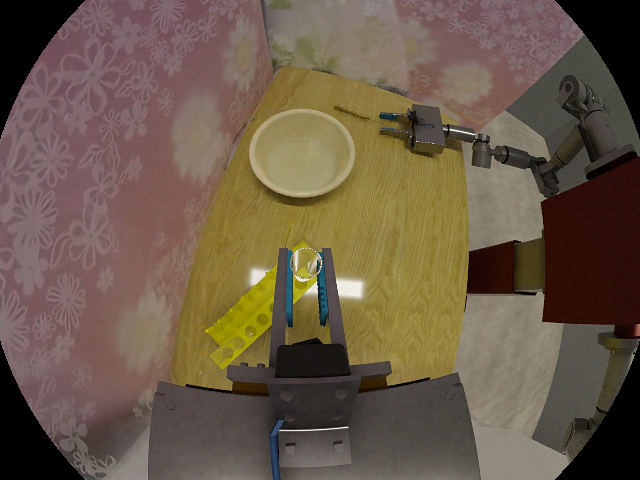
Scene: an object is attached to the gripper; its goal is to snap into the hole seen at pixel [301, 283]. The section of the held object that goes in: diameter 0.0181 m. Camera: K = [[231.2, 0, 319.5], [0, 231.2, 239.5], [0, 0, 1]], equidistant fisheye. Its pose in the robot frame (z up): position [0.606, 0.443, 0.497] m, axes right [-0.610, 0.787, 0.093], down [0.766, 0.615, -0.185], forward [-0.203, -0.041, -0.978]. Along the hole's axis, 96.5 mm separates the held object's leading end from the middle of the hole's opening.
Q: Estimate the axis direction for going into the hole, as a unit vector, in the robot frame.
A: [0.00, 0.00, -1.00]

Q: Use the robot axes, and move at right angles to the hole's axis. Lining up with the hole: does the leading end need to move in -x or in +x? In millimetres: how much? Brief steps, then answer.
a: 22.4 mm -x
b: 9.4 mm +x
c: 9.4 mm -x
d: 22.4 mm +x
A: Move right ≈ -0.7 mm, along [-0.61, 0.79, 0.00]
Move down in the image ≈ 11.3 mm, along [0.79, 0.61, 0.00]
x: -0.7 × -0.61 + 11.3 × 0.79 = 9.4 mm
Answer: b

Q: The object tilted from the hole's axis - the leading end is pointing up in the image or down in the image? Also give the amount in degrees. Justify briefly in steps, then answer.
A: Leading end at (302, 274)
50 mm back along its center line: (302, 273)
If it were straight, that would be at (303, 273)
The difference has a component of 0.1 px up in the image
At about 0.89 px/mm, that's 0.1 / 0.89 = 0.1 mm
Its back end leans asin(0.1 / 50) = 0° that way
Answer: 0°

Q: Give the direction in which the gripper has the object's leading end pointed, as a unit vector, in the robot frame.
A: [0.00, 0.01, -1.00]

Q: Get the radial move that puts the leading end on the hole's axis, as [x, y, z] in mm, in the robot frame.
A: [9.3, 6.4, 0.0]

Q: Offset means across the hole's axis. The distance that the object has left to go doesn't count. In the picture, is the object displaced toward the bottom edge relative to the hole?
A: No

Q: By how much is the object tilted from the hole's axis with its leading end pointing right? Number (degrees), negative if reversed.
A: 0

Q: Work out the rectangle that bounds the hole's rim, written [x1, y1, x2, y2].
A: [294, 277, 307, 289]

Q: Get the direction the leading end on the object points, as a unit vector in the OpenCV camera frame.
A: [-0.09, 0.19, 0.98]

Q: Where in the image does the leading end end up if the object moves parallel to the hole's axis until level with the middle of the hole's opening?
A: (301, 276)
